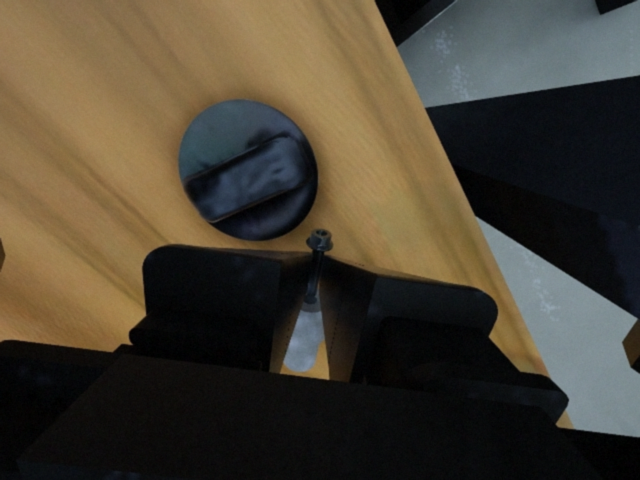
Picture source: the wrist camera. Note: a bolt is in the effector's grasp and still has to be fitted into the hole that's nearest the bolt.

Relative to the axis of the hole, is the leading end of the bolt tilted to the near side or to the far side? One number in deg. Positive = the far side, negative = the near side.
+3
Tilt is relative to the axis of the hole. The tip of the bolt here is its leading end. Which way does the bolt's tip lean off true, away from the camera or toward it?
Away
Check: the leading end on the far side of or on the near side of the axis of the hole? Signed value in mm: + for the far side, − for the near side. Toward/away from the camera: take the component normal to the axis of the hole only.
+1.9
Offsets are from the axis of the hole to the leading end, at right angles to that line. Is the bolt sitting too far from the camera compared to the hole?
Yes
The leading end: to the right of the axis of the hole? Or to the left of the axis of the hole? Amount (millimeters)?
0.3 mm right
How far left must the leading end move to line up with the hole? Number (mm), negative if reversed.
+0.3
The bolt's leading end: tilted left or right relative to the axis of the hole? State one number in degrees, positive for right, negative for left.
0
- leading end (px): [311, 293]
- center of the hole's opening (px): [309, 299]
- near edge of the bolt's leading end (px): [310, 296]
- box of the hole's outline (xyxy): [302, 294, 316, 304]
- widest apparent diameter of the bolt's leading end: 11 px
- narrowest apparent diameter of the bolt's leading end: 7 px
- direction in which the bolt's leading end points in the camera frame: [-0.15, 0.87, 0.47]
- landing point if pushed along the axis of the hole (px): [310, 297]
